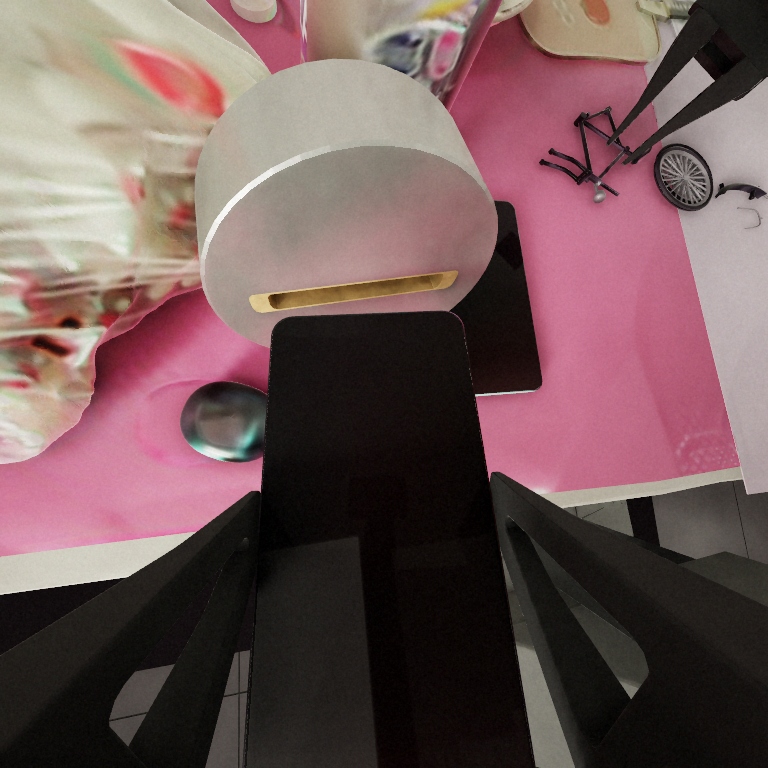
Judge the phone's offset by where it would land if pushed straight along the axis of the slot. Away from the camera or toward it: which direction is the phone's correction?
Away from the camera.

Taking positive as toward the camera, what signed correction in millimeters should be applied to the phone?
-7.1 mm

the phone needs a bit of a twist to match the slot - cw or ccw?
cw

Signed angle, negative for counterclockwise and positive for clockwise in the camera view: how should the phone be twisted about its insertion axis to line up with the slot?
7°

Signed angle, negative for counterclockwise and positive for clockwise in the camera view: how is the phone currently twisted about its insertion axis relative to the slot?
-7°

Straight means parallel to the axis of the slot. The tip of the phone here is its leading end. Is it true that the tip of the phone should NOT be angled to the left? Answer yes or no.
no

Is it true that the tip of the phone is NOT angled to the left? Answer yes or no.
yes

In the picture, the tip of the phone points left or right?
right
